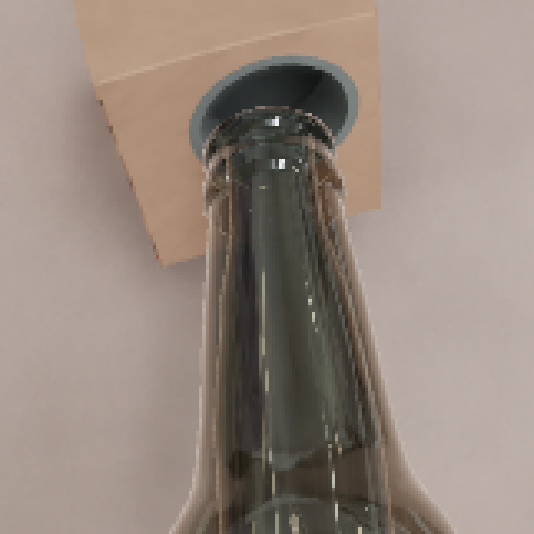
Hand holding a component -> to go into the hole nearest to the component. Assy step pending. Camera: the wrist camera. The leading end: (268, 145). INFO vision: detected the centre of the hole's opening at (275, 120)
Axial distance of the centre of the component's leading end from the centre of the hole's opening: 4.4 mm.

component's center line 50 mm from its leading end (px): (290, 365)
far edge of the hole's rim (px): (292, 165)
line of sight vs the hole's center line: 46°
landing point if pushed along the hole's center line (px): (262, 130)
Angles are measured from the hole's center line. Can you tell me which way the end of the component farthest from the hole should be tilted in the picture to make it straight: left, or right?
Right
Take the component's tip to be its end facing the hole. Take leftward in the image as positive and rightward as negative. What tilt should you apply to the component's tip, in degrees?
11°
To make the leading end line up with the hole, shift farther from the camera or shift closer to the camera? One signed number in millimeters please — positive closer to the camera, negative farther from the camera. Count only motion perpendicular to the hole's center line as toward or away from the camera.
1.5
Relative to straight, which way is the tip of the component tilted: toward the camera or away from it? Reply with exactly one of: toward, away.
toward
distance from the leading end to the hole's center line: 3.3 mm
